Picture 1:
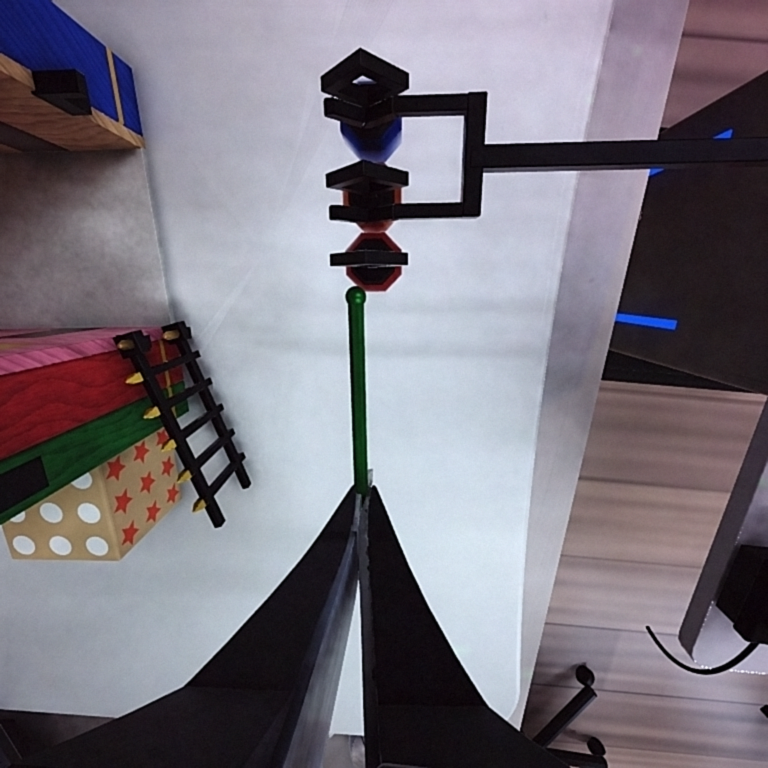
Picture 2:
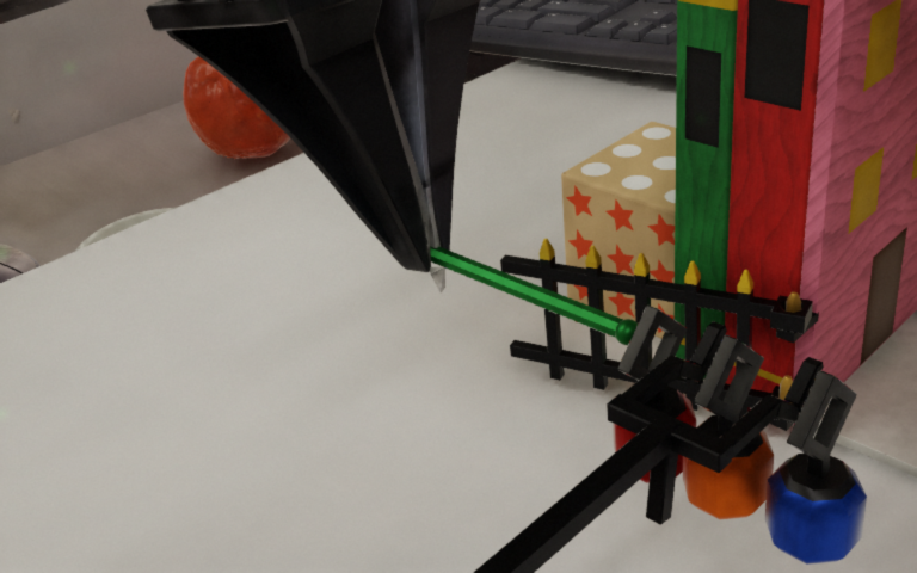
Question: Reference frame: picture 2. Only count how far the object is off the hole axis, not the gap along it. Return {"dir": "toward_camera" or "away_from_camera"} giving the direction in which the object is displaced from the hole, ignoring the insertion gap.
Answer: {"dir": "away_from_camera"}
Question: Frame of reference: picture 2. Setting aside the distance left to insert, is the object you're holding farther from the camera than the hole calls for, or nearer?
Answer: Farther
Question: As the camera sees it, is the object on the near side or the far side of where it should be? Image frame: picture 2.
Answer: the far side
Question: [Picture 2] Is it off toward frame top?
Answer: Yes
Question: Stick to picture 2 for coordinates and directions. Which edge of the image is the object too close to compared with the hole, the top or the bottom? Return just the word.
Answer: top
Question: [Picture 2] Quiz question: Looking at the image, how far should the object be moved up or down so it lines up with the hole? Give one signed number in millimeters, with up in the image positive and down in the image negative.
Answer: -1 mm
